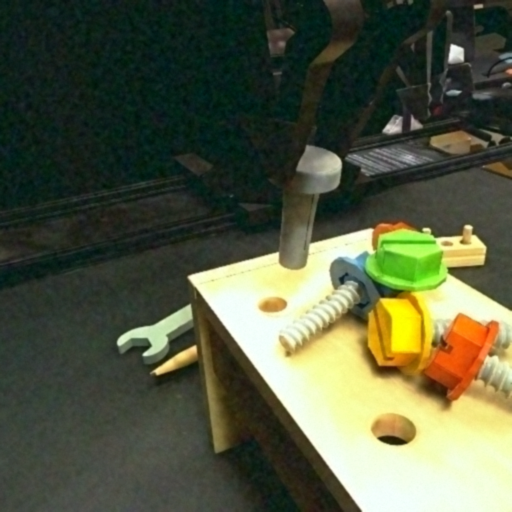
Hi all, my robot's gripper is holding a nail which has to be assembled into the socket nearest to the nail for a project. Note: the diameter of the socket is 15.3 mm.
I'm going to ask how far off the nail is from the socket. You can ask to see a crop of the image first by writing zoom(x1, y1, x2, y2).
zoom(190, 120, 400, 330)
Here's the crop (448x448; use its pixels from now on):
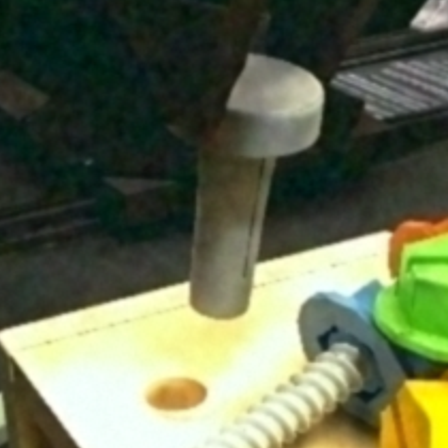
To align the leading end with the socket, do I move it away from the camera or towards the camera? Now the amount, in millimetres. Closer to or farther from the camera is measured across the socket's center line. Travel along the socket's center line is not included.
towards, 2 mm
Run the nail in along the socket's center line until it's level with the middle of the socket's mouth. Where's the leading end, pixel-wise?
(221, 388)
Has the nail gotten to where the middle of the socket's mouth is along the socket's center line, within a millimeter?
no
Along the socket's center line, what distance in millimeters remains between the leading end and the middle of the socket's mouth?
23 mm
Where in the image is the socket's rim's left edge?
(143, 394)
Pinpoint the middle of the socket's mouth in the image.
(175, 393)
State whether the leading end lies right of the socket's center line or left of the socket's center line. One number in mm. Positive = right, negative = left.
11
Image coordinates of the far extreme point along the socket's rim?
(175, 376)
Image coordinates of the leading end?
(218, 303)
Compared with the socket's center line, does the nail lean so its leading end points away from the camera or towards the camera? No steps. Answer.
away
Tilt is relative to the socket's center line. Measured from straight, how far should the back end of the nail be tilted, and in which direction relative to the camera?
6°, away from the camera
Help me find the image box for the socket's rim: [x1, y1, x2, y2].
[143, 376, 207, 411]
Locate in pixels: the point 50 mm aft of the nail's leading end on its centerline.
(243, 102)
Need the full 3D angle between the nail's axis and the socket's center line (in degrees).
9°
